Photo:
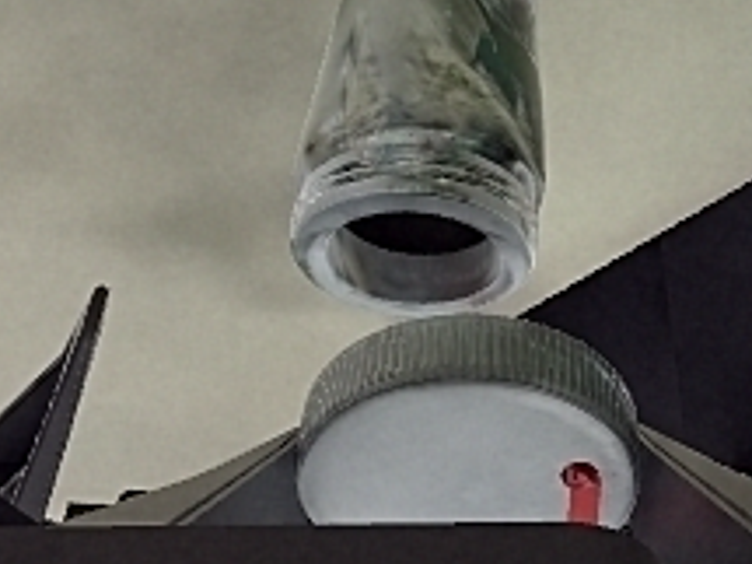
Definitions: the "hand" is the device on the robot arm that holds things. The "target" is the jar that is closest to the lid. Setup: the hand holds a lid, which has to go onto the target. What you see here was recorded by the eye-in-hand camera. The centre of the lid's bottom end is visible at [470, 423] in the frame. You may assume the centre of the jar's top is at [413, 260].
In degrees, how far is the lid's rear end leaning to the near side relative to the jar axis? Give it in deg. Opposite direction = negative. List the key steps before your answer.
If it were straight, the lid would be seen about 70° from end-on
It's seen about 57° from end-on
Its rear end leans 70 - 57 = 13° to the near side, so its leading end points to the far side
Answer: 13
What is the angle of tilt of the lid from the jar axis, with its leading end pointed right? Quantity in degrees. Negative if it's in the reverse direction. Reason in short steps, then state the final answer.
Leading end at [470, 423]
10 mm back along its center line: [468, 487]
If it were straight, that would be at [466, 494]
The difference has a component of 0.4 px right
At about 6.67 px/mm, that's 0.4 / 6.67 = 0.1 mm
Its rear end leans asin(0.1 / 10) = 1° that way, so its leading end points left
Answer: -1
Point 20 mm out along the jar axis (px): [400, 372]
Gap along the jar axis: 28.1 mm
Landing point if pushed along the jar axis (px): [478, 258]
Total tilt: 13°
